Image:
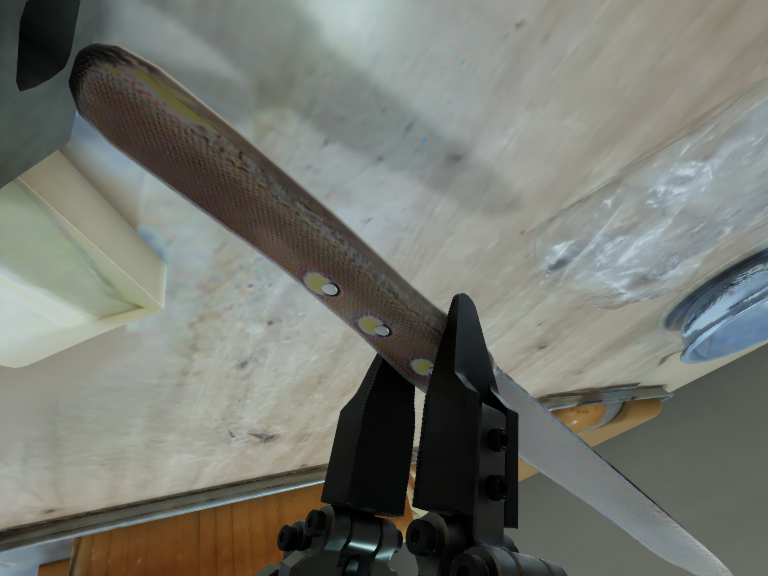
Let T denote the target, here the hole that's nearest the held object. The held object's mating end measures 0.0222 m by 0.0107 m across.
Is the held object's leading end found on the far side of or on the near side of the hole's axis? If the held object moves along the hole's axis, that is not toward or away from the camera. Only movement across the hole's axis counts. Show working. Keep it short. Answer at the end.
Leading end at [82, 65], hole at [48, 39]
Gap along the axis ≈ 5.4 mm
Pushed straight in, it lands at [57, 44]
Its miss has a component of 10.0 px to the far side
Scale that way ≈ 2.65 px/mm
Offset = 10.0 / 2.65 = 3.8 mm
=> Far side
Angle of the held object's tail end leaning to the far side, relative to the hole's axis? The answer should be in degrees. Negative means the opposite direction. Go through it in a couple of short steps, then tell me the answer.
If it were straight, the held object would be seen about 70° from end-on
It's seen about 71° from end-on
Its tail end leans 71 - 70 = 1° to the far side, so its leading end points to the near side
=> 1
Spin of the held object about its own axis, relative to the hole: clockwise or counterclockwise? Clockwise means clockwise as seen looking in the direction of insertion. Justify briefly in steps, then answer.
Across its leading end, its midline runs from [69, 71] to [95, 59]
Matched to the hole, that would run from [68, 73] to [95, 57]
So it's rolled about 6° clockwise
=> Clockwise
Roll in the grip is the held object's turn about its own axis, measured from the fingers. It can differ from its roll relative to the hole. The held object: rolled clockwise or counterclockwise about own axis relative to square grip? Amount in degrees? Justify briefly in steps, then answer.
Across its leading end, its midline runs from [69, 71] to [95, 59]
Square in the fingers, that would run from [68, 73] to [95, 57]
So it's rolled about 7° clockwise
=> Clockwise, 7°
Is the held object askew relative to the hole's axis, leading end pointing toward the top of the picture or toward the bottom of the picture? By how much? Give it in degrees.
Down, 1°
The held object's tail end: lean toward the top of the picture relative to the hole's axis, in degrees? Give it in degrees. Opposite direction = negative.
1
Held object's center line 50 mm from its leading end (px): [275, 221]
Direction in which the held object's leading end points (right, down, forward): [-0.71, -0.59, -0.37]
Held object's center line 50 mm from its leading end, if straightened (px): [274, 223]
